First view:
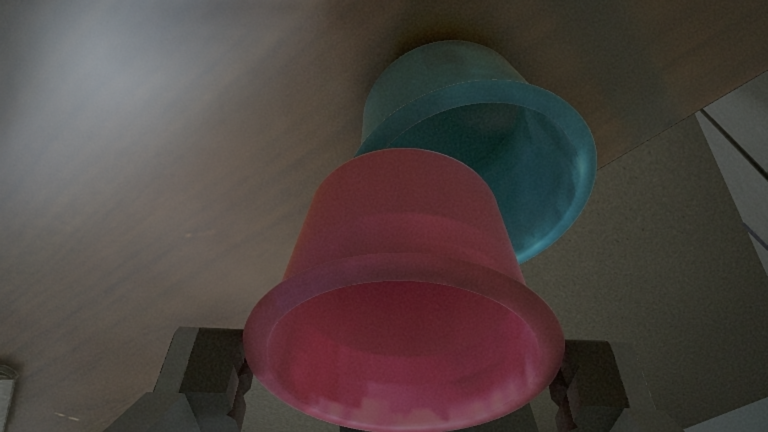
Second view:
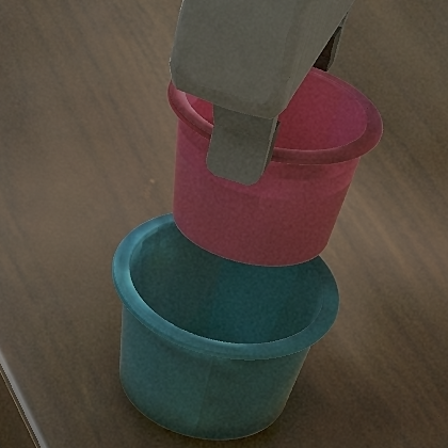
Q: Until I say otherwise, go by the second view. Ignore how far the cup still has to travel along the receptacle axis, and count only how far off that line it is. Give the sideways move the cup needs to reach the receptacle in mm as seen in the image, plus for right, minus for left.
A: -3.3 mm
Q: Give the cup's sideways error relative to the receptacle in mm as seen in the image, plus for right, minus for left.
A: +3.3 mm
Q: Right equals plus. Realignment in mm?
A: -3.3 mm
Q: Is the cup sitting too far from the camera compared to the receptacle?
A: Yes
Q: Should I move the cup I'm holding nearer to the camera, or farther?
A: I should move it nearer.
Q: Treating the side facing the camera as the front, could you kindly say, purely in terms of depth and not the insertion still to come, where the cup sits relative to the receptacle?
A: Behind it
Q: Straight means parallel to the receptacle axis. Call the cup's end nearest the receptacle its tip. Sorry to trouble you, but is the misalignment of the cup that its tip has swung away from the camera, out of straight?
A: No
